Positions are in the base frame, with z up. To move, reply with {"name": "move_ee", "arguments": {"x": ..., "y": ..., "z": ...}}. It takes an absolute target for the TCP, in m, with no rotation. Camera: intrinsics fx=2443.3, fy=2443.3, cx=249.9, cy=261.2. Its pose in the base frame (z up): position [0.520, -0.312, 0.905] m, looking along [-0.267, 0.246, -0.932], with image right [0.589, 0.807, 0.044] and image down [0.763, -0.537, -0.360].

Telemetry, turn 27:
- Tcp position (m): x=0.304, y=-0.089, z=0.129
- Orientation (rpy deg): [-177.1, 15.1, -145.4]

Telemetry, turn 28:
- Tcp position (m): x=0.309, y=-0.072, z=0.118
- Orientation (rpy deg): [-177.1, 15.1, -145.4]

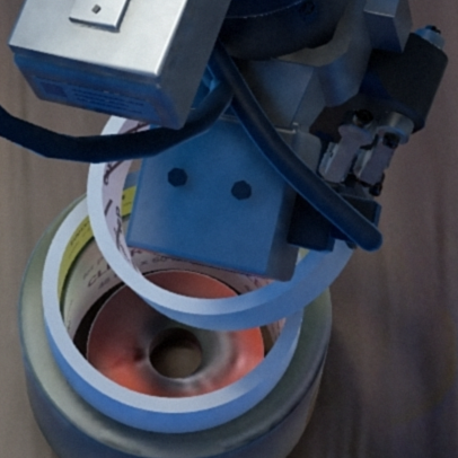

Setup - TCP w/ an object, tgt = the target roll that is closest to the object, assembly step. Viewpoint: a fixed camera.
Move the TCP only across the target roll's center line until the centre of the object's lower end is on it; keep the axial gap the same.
{"name": "move_ee", "arguments": {"x": 0.317, "y": -0.104, "z": 0.118}}
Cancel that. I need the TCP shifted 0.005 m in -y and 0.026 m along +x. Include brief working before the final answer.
Now at x=0.309, y=-0.072, z=0.118
Move by x=0.026, y=-0.005, z=0.000
x: 0.309 + 0.026 = 0.335
y: -0.072 - 0.005 = -0.077
z: 0.118 + 0.000 = 0.118
Final answer: {"name": "move_ee", "arguments": {"x": 0.335, "y": -0.077, "z": 0.118}}
